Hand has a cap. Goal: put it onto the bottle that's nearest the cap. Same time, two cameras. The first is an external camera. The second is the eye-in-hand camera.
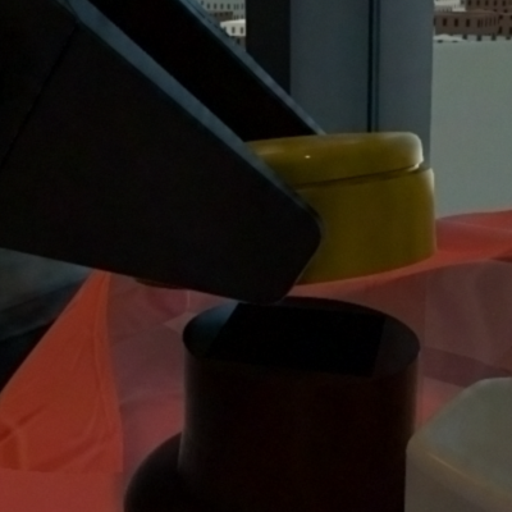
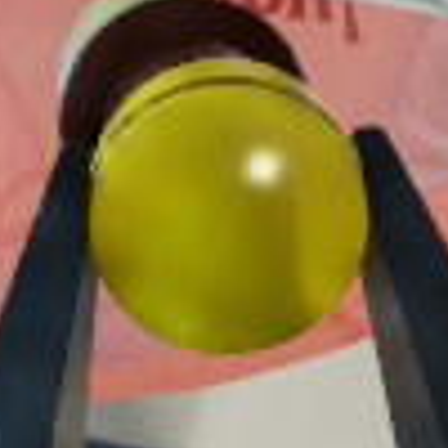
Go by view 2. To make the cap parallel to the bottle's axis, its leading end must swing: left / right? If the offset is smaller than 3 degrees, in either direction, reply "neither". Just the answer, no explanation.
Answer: Left
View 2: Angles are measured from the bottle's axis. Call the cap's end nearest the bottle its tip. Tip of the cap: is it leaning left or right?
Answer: Right.
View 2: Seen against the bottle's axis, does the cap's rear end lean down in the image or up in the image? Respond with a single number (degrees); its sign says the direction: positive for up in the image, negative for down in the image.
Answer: -8.6
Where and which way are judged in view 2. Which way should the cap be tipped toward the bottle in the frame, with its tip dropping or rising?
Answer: dropping
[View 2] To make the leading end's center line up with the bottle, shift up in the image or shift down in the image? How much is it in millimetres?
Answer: Up, 2 mm
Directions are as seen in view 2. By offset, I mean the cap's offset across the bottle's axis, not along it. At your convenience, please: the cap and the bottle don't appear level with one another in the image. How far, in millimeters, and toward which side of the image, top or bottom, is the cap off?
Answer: Toward the bottom, 2 mm
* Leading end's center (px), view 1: (280, 259)
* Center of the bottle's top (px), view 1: (298, 335)
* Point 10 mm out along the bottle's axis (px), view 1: (299, 264)
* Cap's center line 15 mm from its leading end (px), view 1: (267, 147)
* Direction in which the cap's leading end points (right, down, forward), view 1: [0.12, 0.99, 0.04]
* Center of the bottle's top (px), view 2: (208, 151)
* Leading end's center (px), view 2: (223, 183)
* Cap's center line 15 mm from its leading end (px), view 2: (229, 229)
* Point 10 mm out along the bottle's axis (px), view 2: (218, 166)
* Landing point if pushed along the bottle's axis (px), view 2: (212, 166)
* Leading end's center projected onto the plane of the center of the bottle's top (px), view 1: (279, 334)
